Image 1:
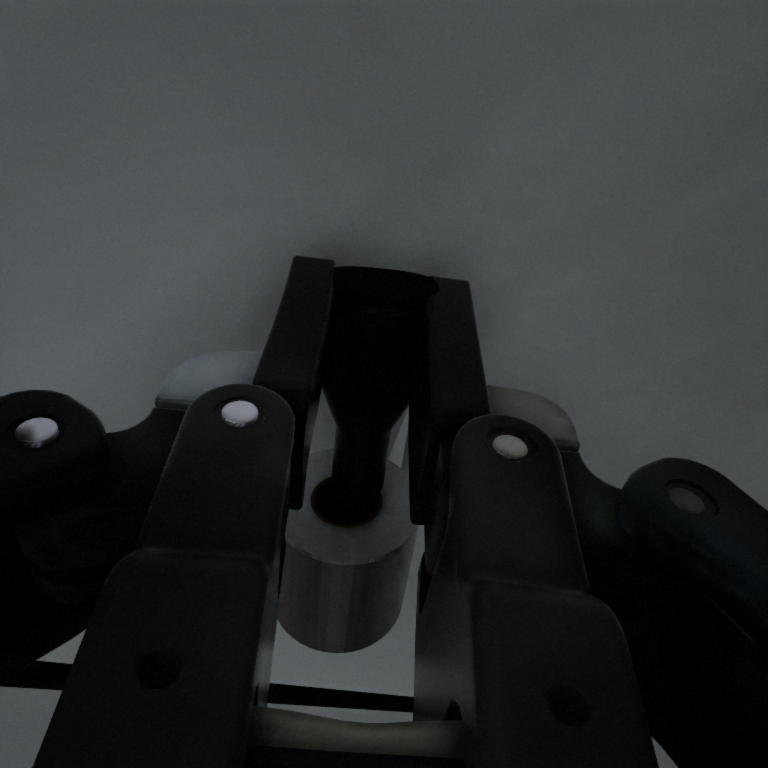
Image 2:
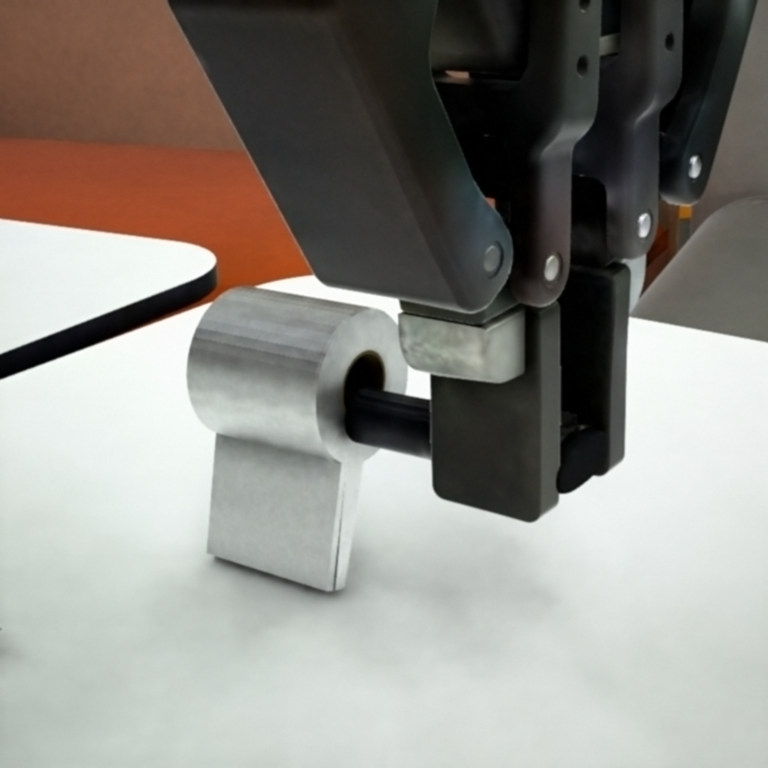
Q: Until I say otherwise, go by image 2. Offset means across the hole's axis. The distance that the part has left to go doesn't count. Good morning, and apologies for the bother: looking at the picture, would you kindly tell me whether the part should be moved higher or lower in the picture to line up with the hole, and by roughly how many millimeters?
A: Higher, by 5.2 mm
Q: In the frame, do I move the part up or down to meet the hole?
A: up
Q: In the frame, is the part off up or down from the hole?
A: down
